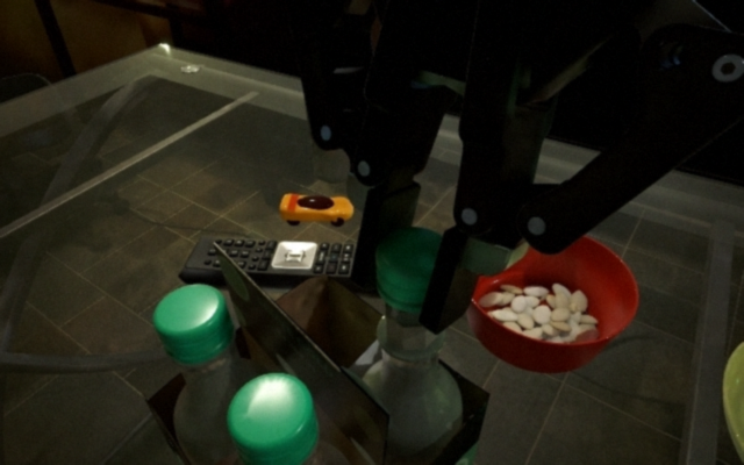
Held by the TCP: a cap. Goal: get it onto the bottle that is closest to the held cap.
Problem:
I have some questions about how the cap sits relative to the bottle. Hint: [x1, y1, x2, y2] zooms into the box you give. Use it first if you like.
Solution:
[350, 220, 470, 340]
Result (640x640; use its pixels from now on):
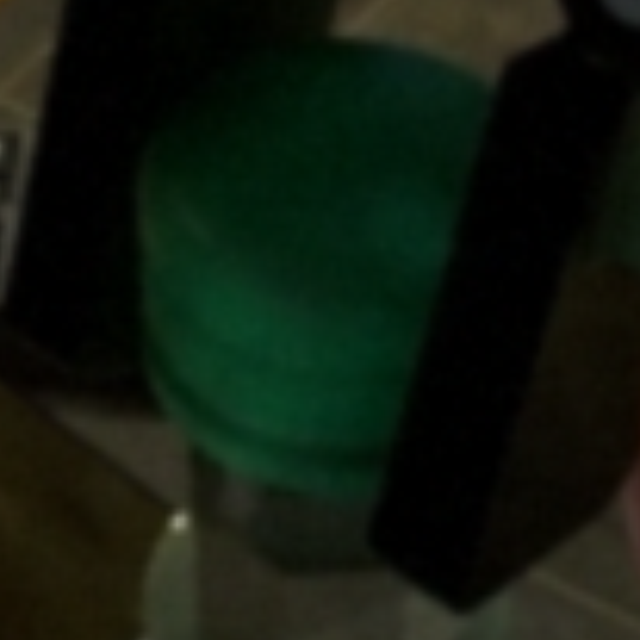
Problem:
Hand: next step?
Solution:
It's lined up and straight, so push it straight on.
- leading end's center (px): (340, 346)
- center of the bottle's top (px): (332, 461)
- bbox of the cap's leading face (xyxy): [144, 209, 540, 499]
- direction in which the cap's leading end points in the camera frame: [0.03, 0.75, 0.66]
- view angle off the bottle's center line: 41°
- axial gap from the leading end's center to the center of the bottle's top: 11.6 mm
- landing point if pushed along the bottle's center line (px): (336, 464)
